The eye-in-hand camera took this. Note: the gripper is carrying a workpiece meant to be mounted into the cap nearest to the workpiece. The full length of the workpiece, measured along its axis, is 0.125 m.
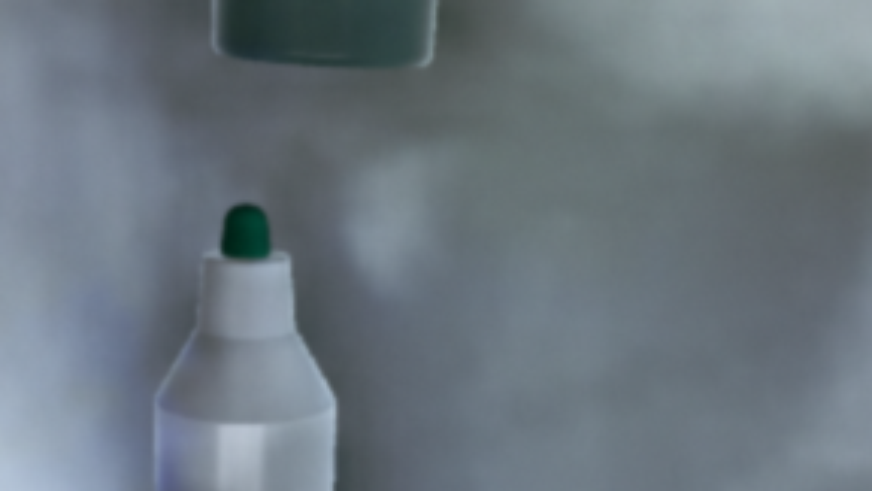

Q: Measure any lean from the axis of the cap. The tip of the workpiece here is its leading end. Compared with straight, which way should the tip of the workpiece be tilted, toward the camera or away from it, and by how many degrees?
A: Toward the camera, 2.6°
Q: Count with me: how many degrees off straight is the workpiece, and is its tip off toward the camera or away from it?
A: 2.6 degrees, away from the camera.
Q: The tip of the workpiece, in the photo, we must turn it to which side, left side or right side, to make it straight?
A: right
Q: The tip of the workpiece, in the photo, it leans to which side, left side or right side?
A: left
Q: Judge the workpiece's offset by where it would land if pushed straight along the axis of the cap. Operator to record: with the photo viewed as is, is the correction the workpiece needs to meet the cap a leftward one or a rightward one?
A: Rightward
